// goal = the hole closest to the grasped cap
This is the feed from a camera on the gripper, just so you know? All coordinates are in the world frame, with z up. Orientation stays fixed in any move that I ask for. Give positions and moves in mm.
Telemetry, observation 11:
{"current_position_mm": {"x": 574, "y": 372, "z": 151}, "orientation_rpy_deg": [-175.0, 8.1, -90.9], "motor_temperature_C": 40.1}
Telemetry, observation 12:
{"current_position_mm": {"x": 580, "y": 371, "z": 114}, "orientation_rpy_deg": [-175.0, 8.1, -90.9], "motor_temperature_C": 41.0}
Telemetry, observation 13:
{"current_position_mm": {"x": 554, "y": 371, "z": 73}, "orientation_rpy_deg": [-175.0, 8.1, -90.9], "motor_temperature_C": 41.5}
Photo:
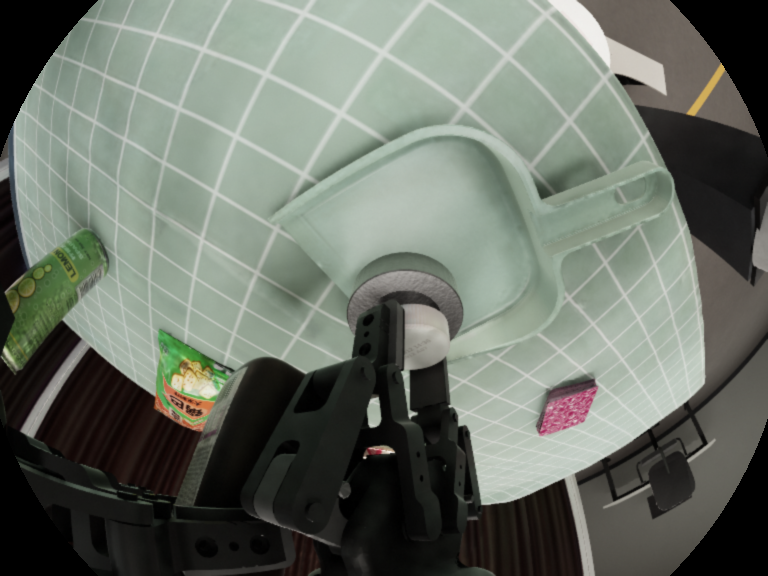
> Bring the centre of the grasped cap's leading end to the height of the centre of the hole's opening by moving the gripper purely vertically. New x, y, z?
{"x": 554, "y": 371, "z": 66}
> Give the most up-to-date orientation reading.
[-175.0, 8.1, -90.9]
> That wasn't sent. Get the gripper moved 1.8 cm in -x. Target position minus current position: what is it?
{"x": -18, "y": 0, "z": 0}
